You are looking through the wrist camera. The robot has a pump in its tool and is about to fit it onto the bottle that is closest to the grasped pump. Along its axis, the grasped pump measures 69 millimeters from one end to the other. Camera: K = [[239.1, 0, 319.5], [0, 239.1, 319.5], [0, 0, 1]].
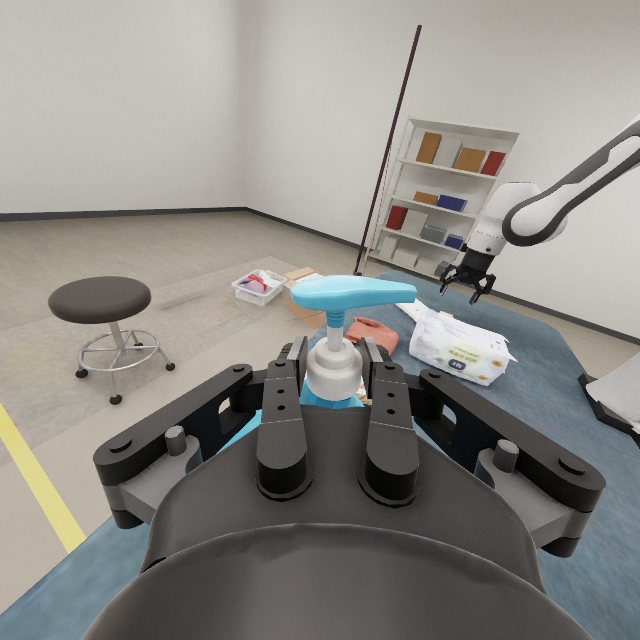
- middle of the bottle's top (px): (332, 384)
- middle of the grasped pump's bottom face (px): (333, 379)
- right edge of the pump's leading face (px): (360, 384)
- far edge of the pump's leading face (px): (339, 362)
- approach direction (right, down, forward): [-0.19, 0.83, 0.53]
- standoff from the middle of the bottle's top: 4.3 mm
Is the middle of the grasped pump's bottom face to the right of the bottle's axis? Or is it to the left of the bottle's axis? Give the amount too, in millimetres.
left, 0.4 mm
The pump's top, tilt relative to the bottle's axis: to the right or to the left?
left
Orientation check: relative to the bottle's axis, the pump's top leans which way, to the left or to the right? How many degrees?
left, 11°
